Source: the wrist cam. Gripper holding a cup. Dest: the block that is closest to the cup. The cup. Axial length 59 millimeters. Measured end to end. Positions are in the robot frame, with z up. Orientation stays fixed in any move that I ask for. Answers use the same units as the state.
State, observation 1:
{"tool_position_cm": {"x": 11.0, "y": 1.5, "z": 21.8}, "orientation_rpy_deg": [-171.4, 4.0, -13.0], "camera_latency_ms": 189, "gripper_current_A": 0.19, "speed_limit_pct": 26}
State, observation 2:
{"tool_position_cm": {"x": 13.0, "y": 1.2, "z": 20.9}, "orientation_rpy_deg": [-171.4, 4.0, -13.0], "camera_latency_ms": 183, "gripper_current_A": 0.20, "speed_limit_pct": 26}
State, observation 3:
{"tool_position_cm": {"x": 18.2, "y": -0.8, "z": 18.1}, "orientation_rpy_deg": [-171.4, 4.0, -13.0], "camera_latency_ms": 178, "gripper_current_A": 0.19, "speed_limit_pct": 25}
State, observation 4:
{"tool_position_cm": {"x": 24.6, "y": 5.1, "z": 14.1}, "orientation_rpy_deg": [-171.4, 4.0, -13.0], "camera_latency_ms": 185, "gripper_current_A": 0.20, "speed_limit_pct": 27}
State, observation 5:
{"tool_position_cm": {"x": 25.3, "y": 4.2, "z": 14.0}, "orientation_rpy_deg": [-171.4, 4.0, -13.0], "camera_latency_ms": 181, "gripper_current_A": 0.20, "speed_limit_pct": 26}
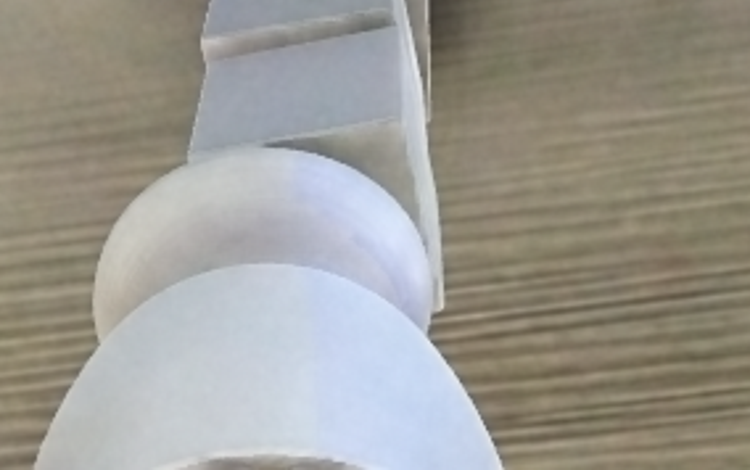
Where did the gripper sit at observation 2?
{"x": 13.0, "y": 1.2, "z": 20.9}
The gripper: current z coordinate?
14.0 cm
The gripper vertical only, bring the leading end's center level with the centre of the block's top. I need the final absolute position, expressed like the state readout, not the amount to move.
{"x": 25.3, "y": 4.2, "z": 12.4}
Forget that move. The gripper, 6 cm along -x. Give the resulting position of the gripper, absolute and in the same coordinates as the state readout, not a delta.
{"x": 19.3, "y": 4.2, "z": 14.0}
